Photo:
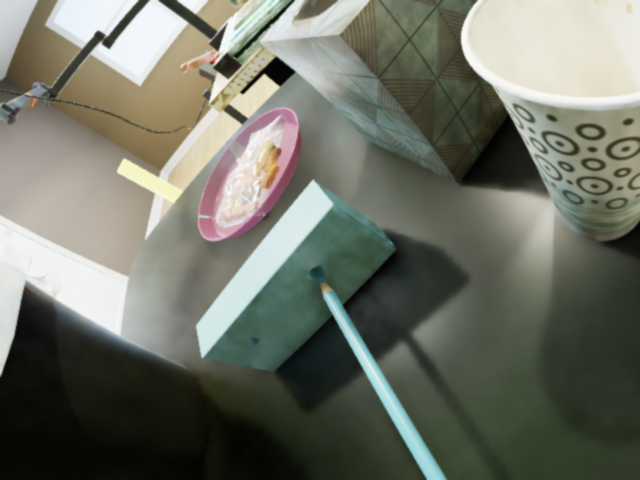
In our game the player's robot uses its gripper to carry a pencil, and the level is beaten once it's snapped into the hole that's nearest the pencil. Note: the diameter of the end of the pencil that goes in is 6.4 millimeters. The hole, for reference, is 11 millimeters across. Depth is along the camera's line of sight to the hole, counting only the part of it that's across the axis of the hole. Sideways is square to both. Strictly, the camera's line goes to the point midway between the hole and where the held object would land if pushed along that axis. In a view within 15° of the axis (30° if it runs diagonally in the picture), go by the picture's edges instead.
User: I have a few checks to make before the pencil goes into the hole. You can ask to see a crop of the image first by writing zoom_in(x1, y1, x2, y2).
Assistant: zoom_in(280, 230, 380, 330)
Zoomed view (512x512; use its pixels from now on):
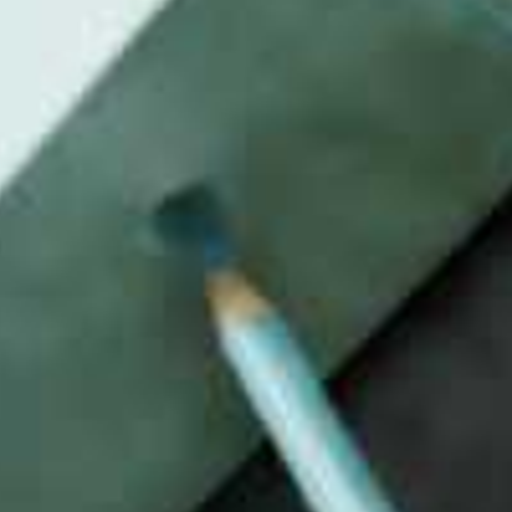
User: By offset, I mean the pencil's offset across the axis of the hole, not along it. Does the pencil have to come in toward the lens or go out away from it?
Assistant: in
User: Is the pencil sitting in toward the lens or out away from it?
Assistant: out
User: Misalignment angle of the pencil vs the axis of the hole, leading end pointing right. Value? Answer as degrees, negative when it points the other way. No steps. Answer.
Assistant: 0
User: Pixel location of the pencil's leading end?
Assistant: [203, 248]
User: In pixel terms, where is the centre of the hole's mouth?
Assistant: [188, 220]
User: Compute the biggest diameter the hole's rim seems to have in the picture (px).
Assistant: 94
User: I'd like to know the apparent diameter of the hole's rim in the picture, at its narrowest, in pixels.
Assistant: 63
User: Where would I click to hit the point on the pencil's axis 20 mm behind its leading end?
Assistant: [271, 367]
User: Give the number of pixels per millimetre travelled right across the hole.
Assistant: 8.5
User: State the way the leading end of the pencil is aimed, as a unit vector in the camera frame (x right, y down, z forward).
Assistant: [-0.37, -0.58, 0.73]
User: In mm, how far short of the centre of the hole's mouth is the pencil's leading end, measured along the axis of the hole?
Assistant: 2.5 mm
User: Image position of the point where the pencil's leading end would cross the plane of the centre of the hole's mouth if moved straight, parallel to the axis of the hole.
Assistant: [196, 234]
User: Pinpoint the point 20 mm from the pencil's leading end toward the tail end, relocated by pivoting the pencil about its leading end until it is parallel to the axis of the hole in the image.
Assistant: [271, 367]
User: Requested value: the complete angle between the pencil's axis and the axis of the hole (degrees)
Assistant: 0
